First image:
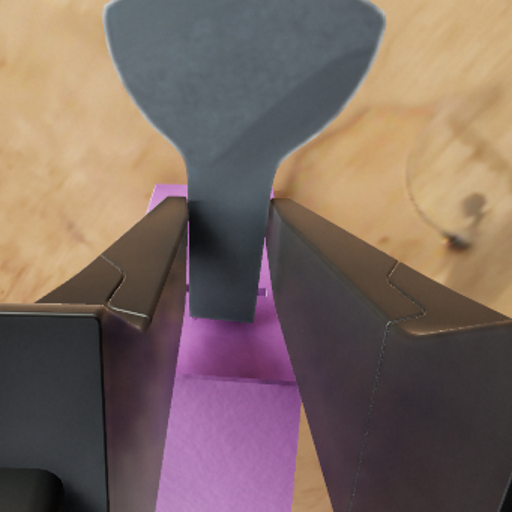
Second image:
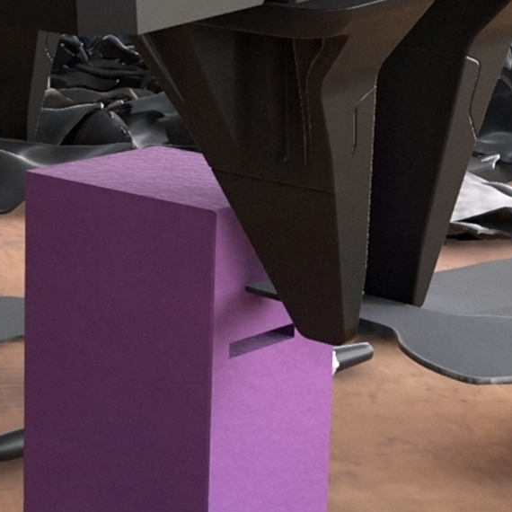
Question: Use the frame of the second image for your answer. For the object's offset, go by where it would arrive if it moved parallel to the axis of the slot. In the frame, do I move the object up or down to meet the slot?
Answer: down
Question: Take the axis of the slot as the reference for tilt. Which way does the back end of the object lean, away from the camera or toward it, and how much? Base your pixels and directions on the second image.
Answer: Toward the camera, 2 degrees.
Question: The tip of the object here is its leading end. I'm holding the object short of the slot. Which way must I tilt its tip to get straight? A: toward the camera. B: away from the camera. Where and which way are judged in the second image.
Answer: A
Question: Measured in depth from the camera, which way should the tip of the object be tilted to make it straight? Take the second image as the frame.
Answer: Toward the camera
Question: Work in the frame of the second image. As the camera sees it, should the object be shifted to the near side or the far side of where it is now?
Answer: the far side
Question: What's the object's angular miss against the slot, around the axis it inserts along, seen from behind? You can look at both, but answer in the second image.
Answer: 3 degrees clockwise
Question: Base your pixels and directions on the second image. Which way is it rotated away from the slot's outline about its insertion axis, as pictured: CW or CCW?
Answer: CW
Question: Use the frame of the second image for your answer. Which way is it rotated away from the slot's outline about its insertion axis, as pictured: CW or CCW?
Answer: CW
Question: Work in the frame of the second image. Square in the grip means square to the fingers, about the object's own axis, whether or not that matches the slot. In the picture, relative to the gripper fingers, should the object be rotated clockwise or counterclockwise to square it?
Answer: It should be rotated counterclockwise.
